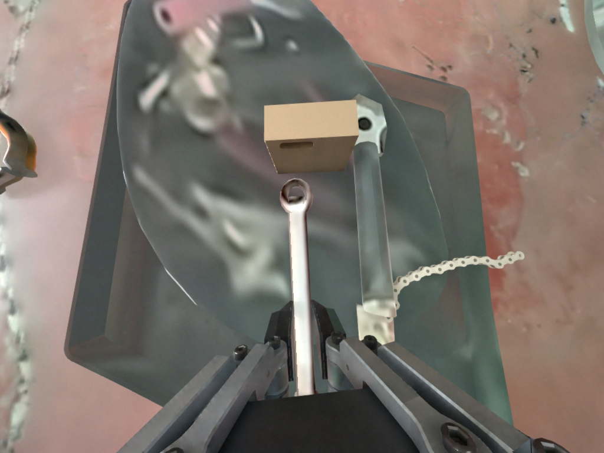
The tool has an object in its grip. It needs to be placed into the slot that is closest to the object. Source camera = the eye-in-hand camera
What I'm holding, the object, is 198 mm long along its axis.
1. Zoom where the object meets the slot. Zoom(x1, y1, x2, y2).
zoom(200, 90, 430, 320)
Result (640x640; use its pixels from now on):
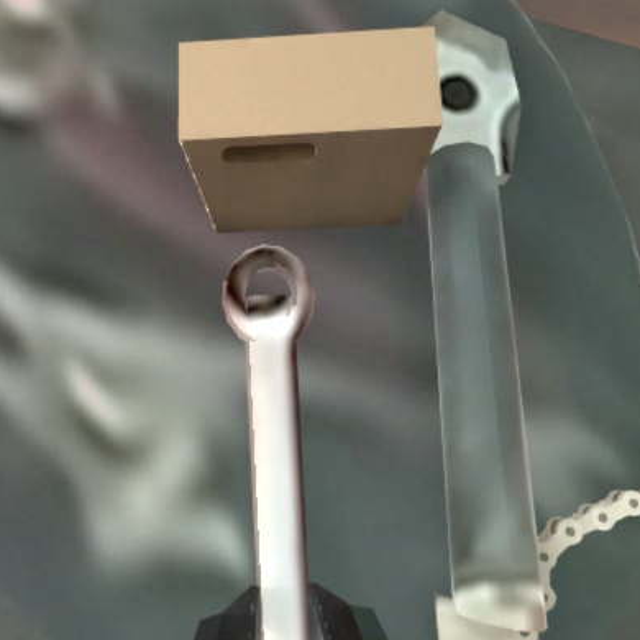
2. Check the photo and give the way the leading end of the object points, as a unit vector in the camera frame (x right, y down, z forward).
[-0.05, -1.00, 0.01]
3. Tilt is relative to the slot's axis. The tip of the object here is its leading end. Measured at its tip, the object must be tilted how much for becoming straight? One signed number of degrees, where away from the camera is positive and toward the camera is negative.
+9°
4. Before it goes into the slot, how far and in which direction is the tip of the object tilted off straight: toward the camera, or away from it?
9° toward the camera
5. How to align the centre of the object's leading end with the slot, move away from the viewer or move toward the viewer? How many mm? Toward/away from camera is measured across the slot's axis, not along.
4 mm toward
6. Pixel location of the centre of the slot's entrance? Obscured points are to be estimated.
(268, 153)
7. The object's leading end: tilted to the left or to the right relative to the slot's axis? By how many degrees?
1° left
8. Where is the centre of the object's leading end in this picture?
(264, 244)
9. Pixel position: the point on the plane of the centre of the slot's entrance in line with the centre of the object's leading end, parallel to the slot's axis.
(262, 161)
